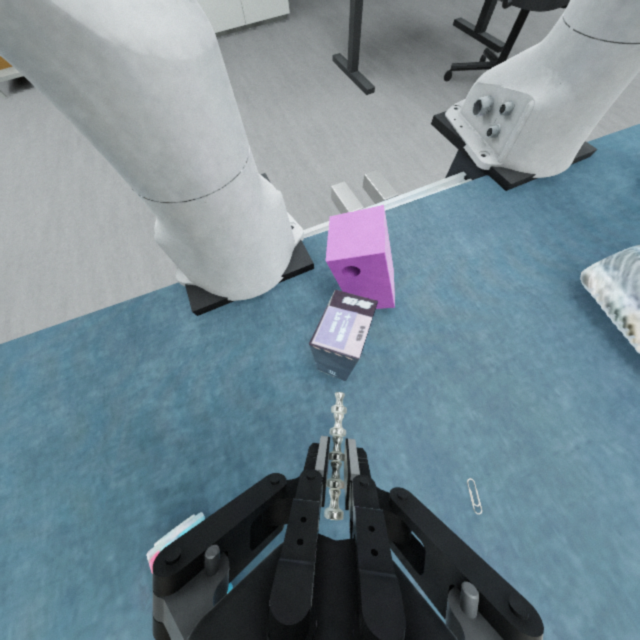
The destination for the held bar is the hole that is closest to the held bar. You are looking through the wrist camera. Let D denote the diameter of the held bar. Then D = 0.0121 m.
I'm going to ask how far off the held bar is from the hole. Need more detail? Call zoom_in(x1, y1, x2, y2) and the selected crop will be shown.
zoom_in(220, 180, 500, 460)
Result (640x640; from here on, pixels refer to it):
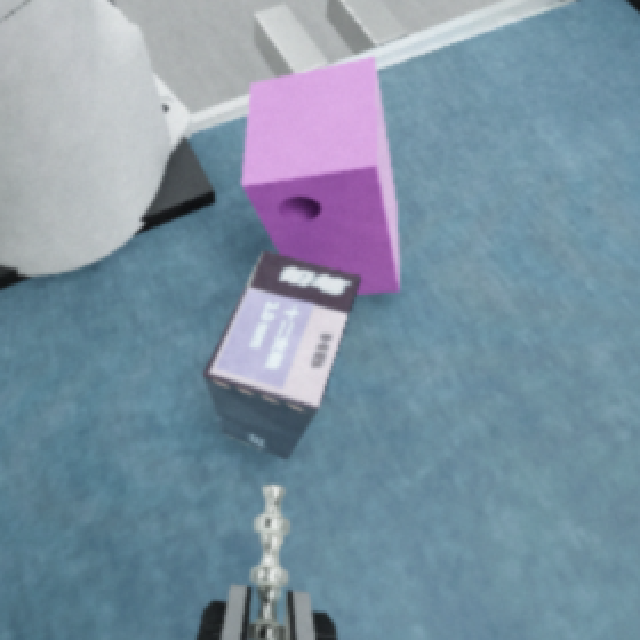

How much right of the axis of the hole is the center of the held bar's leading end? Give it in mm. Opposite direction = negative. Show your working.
Leading end at (273, 485), hole at (299, 209)
Gap along the axis ≈ 111.2 mm
Pushed straight in, it lands at (287, 216)
Its miss has a component of 11.5 px left
Scale that way ≈ 2.38 px/mm
Offset = 11.5 / 2.38 = 4.8 mm
=> -4.8

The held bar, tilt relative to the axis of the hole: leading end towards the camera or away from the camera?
Away
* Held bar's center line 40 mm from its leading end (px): (267, 614)
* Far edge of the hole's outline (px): (298, 221)
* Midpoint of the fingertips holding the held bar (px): (267, 631)
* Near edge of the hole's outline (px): (300, 196)
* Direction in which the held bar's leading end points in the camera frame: [0.09, -0.85, 0.52]
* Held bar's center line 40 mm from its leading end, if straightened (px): (267, 613)
